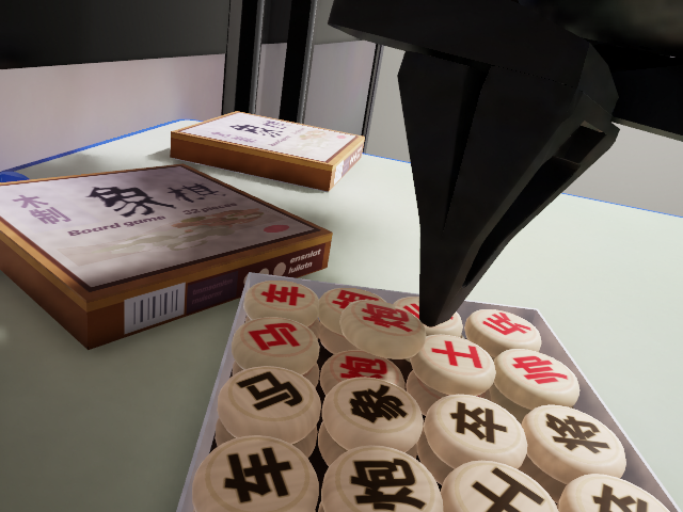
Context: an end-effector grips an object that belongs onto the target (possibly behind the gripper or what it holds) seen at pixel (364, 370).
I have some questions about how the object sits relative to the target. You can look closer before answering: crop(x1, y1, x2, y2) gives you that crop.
crop(280, 270, 470, 460)
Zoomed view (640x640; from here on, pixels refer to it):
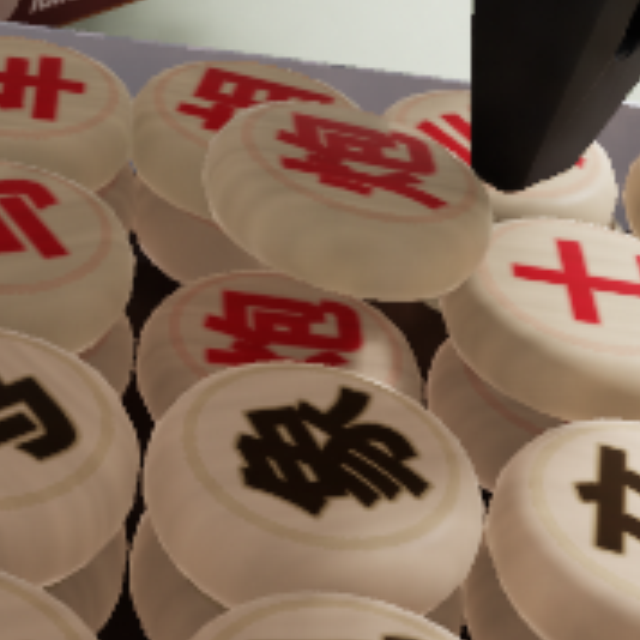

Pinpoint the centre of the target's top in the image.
[286, 338]

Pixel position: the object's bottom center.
[336, 234]

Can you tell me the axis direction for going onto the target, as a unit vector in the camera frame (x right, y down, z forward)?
[-0.15, 0.91, 0.39]

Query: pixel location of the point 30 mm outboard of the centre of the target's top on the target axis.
[344, 50]

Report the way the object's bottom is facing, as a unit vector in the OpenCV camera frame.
[-0.23, 0.91, 0.34]

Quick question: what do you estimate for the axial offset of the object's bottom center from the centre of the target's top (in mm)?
10.2 mm

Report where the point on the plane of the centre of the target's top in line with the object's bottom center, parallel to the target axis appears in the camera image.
[317, 326]

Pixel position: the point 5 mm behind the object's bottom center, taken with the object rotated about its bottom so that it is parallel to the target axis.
[346, 187]

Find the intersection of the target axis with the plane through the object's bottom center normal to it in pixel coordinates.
[305, 245]

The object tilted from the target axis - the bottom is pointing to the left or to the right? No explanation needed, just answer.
Left

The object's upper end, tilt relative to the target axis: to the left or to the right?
Right

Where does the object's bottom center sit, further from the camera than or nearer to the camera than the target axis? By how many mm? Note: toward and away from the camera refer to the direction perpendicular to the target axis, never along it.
Further, 3.0 mm

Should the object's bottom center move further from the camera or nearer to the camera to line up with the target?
Nearer

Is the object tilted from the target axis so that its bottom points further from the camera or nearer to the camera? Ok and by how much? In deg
Nearer, 3.7 degrees

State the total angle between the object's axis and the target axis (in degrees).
5.7 degrees
